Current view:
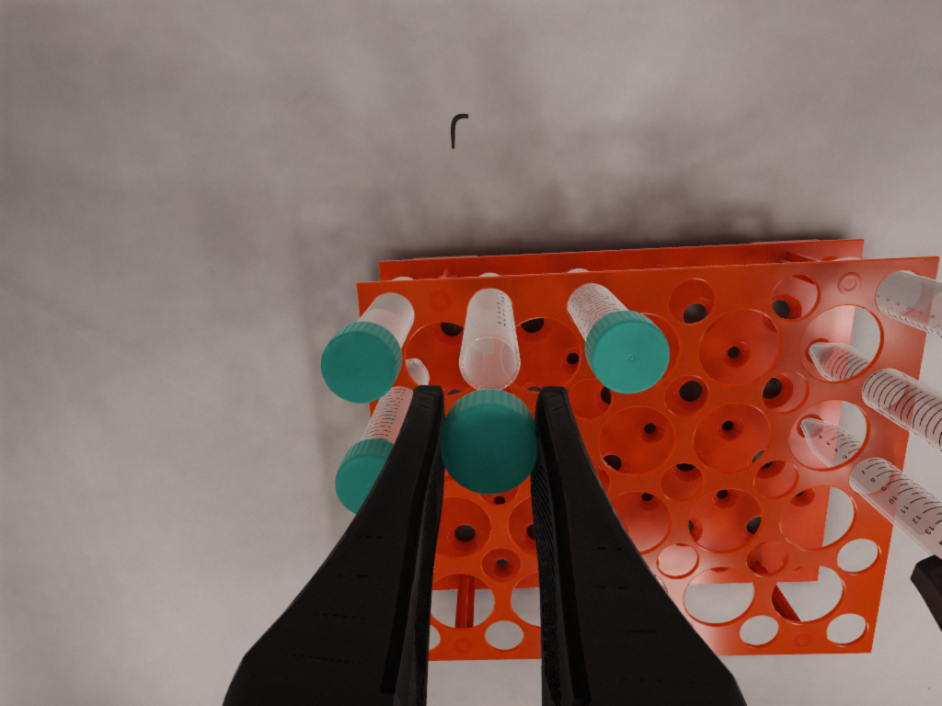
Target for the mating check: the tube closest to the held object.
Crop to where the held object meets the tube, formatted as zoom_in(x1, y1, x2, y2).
zoom_in(350, 270, 590, 510)
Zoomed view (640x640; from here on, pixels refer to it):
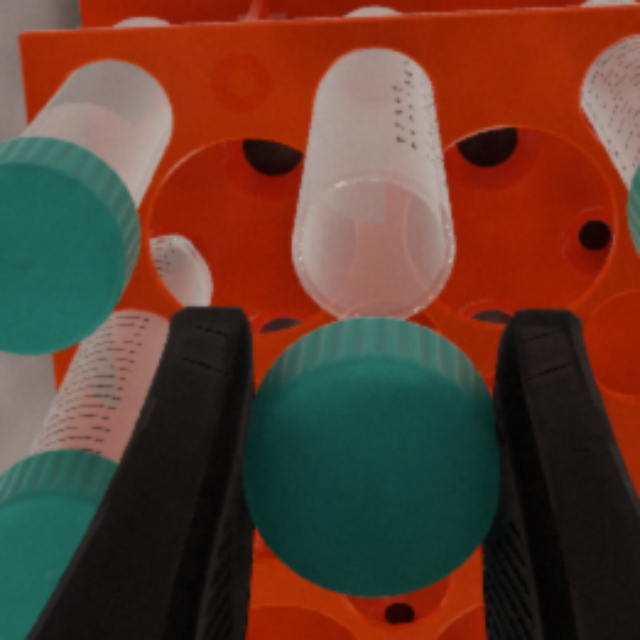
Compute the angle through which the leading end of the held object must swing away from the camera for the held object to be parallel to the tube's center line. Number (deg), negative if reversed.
-3
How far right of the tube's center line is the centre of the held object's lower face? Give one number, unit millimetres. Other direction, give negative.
0.1
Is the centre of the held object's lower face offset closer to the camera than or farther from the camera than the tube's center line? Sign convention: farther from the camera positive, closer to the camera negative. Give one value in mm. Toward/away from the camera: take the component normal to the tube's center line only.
7.2
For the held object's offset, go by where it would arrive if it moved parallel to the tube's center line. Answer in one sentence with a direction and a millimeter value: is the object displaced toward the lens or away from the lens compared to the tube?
It is displaced 7.2 mm away from the lens.
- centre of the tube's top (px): (373, 248)
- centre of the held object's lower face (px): (373, 433)
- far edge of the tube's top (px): (373, 325)
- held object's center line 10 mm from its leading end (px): (372, 479)
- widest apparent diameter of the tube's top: 165 px
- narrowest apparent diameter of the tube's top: 155 px
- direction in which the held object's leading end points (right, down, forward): [0.04, -0.24, 0.97]
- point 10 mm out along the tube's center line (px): (373, 281)
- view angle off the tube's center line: 18°
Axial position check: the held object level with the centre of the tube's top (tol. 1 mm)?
no
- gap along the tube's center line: 29.2 mm
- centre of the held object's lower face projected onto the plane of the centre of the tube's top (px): (373, 314)
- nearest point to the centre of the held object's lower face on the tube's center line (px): (372, 356)
